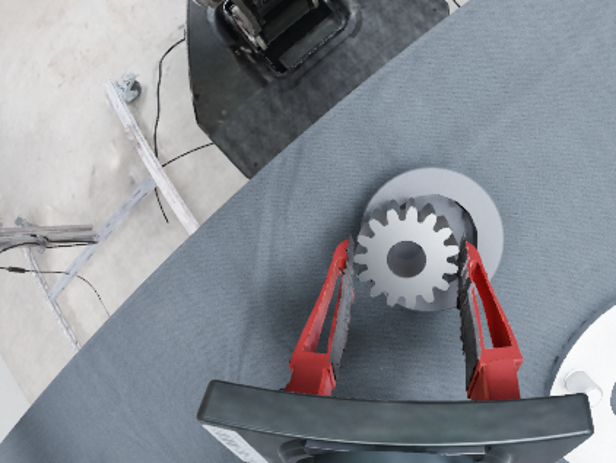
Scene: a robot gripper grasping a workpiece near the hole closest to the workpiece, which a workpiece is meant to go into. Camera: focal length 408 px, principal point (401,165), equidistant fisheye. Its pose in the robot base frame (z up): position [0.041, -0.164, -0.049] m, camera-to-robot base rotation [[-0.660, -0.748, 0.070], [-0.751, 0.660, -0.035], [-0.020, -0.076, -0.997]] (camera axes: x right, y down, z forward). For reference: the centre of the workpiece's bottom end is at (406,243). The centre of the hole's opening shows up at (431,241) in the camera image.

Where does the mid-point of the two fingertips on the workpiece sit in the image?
(406,241)
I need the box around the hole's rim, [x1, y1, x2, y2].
[384, 194, 477, 286]
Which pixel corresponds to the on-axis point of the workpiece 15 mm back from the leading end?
(406,252)
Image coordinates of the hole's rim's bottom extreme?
(431,286)
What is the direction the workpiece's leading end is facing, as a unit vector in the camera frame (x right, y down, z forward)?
[0.01, -0.06, 1.00]
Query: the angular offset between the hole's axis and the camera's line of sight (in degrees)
7
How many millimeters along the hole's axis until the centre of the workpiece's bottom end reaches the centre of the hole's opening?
Hard to tell from nearly end-on: roughly 0 to 10 mm. A look from the side would settle it.
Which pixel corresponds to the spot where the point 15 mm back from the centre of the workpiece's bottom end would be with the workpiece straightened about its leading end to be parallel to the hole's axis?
(406,247)
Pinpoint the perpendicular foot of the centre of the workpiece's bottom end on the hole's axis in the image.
(432,242)
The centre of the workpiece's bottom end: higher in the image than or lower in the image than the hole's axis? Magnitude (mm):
0.6 mm lower
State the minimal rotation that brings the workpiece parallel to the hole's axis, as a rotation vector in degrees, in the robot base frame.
[5, 6, 0]
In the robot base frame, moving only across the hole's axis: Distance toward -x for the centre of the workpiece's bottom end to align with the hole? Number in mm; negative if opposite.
7.3
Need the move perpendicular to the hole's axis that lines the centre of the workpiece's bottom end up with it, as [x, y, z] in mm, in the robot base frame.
[-7.3, -9.2, 0.0]
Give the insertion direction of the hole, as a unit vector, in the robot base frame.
[0.00, 0.00, -1.00]
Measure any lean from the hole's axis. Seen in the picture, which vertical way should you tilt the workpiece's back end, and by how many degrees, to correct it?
Up, 8°
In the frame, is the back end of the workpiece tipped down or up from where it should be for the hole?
down
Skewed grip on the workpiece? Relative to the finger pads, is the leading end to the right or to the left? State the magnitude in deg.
0°
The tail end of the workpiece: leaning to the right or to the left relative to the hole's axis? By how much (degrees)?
1° right
